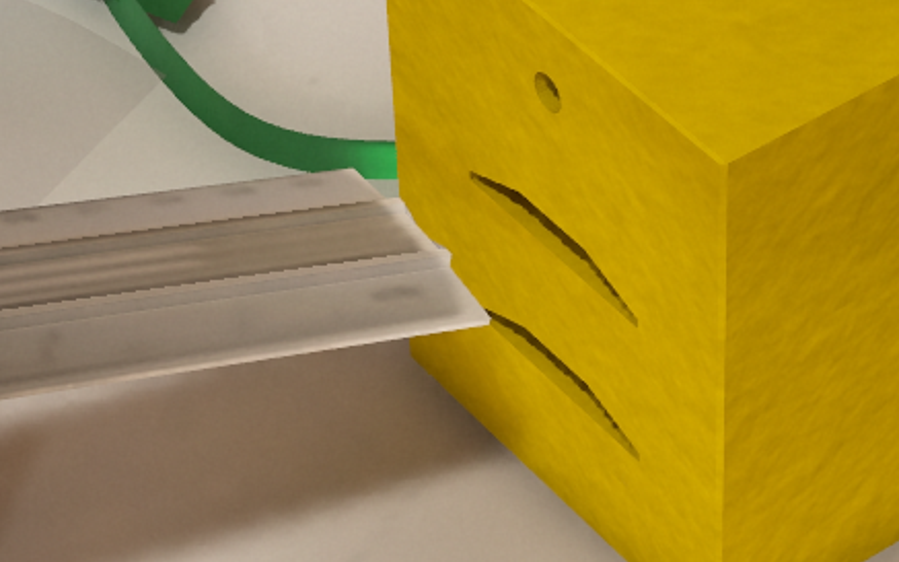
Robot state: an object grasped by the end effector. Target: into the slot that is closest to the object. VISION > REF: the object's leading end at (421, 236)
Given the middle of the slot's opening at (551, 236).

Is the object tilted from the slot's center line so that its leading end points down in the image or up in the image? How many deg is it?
15.9 degrees down
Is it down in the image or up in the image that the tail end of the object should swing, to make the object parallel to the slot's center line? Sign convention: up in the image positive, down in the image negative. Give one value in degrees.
-15.9
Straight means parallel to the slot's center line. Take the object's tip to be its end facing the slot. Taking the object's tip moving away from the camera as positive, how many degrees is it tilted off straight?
11.0°
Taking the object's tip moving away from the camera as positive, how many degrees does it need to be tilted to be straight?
-11.0°
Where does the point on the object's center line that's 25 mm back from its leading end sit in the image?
(239, 261)
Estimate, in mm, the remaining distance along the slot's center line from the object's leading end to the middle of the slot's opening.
16 mm
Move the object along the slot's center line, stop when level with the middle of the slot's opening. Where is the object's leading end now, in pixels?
(528, 182)
